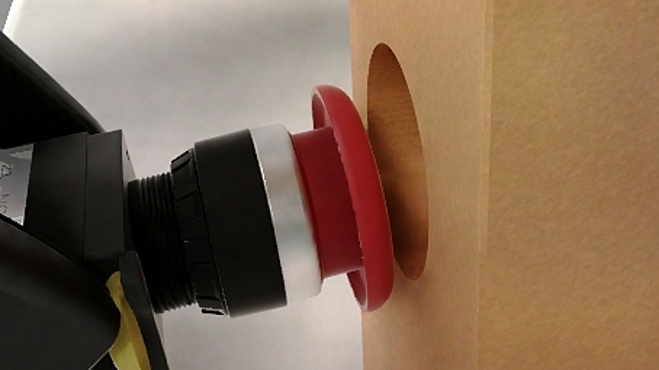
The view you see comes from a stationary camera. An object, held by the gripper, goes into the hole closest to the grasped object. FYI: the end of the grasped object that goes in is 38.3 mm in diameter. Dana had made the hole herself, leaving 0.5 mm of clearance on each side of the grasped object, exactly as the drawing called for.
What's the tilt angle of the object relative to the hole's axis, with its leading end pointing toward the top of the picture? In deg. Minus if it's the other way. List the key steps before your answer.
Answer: Leading end at x=371, y=189
30 mm back along its center line: x=191, y=233
If it were straight, that would be at x=188, y=216
The difference has a component of 16.7 px toward the bottom of the picture
At about 6.29 px/mm, that's 16.7 / 6.29 = 2.7 mm
Its rear end leans asin(2.7 / 30) = 5° that way, so its leading end points toward the top of the picture
Answer: 5
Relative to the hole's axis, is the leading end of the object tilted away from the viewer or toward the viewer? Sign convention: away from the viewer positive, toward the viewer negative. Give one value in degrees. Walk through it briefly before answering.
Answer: If it were straight, the object would be seen about 79° from end-on
It's seen about 82° from end-on
Its rear end leans 82 - 79 = 3° away from the viewer, so its leading end points toward the viewer
Answer: -3
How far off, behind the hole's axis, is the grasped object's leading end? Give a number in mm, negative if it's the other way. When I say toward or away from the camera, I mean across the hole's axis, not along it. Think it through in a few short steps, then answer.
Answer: Leading end at x=371, y=189, hole at x=394, y=160
Gap along the axis ≈ 3.9 mm
Pushed straight in, it lands at x=394, y=186
Its miss has a component of 3.9 px away from the viewer
Scale that way ≈ 1.29 px/mm
Offset = 3.9 / 1.29 = 3.0 mm
Answer: 3.0
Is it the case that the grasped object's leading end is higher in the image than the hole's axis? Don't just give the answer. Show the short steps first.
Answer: Leading end at x=371, y=189, hole at x=394, y=160
Gap along the axis ≈ 3.9 mm
Pushed straight in, it lands at x=394, y=186
Its miss has a component of 25.4 px toward the bottom of the picture
Scale that way ≈ 6.02 px/mm
Offset = 25.4 / 6.02 = 4.2 mm
Answer: no
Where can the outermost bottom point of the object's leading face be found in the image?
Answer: x=395, y=293
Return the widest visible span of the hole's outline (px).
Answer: 239 px
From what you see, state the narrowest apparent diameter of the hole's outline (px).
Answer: 52 px
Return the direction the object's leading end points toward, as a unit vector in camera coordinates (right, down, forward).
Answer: [0.96, -0.21, 0.19]
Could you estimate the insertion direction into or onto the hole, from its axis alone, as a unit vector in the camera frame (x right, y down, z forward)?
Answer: [0.97, -0.12, 0.22]
